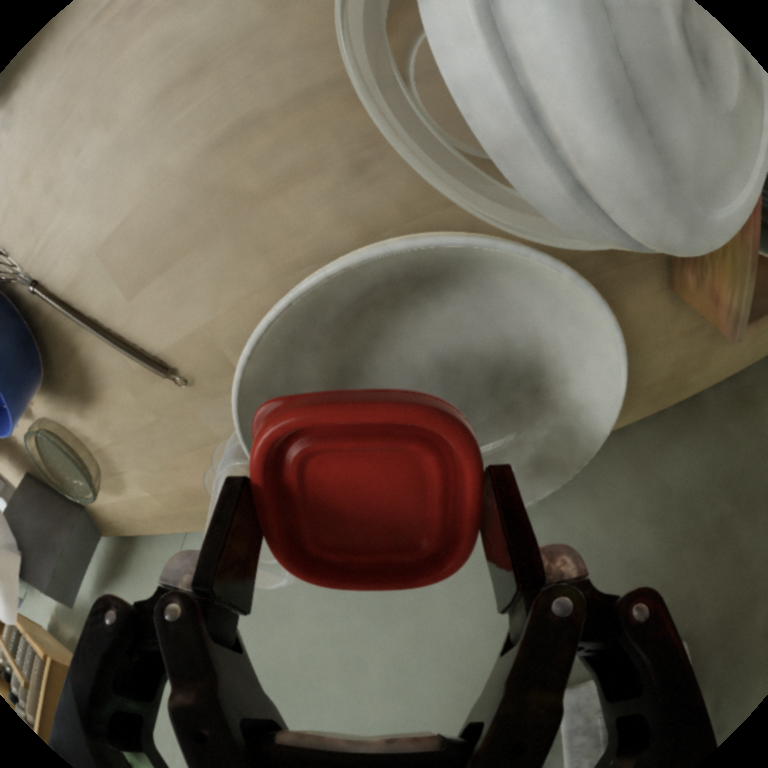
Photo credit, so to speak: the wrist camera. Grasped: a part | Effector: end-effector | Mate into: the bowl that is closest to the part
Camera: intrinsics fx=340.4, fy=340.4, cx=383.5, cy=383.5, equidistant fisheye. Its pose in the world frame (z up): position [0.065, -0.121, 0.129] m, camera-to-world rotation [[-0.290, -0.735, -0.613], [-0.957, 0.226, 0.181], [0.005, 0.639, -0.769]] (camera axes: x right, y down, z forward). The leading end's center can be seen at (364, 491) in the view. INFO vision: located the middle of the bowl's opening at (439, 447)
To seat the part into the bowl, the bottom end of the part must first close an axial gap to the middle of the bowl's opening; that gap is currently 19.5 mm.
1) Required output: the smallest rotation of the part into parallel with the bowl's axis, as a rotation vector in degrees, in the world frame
[-7, -25, 0]
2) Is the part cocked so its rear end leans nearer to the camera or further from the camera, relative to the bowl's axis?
nearer
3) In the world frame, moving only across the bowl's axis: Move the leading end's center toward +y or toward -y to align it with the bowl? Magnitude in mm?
-y, 24 mm
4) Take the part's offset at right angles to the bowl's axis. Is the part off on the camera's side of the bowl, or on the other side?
the camera's side
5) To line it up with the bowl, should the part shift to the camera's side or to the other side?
the other side
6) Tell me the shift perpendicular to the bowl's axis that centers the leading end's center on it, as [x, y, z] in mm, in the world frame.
[-9.5, -24.0, 0.0]
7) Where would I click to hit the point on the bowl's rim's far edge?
(432, 532)
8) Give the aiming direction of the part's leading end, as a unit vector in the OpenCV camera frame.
[0.01, -0.24, 0.97]
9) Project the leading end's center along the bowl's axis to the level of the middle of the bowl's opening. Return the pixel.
(366, 444)
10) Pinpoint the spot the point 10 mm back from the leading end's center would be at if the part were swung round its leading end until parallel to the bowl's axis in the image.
(363, 520)
